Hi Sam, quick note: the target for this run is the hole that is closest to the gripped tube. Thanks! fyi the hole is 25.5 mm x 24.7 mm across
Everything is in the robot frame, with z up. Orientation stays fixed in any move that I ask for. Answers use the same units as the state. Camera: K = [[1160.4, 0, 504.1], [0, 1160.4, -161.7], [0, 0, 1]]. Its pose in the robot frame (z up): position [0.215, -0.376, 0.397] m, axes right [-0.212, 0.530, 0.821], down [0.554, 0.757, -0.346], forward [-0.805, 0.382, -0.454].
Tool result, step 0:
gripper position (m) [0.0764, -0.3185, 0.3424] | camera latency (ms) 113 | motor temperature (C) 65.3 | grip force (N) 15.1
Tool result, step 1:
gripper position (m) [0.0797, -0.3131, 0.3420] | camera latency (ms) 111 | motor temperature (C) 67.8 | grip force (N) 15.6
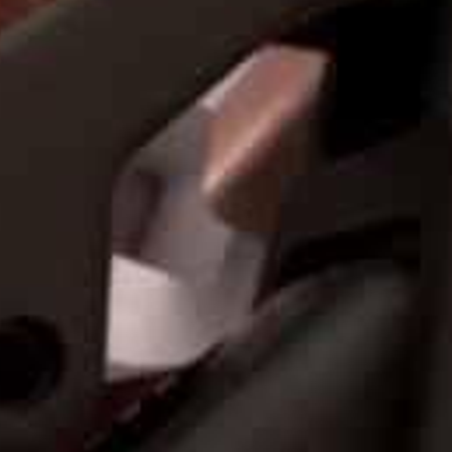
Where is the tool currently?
[0.0797, -0.3131, 0.3420]
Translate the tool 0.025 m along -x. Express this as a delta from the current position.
[-0.0250, 0.0000, 0.0000]
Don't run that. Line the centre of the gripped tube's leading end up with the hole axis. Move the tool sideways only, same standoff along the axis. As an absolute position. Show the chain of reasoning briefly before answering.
Now at [0.0797, -0.3131, 0.3420]
Move by [0.0058, -0.0115, -0.0040]
x: 0.0797 + 0.0058 = 0.0855
y: -0.3131 - 0.0115 = -0.3246
z: 0.3420 - 0.0040 = 0.3380
Final answer: [0.0855, -0.3246, 0.3380]
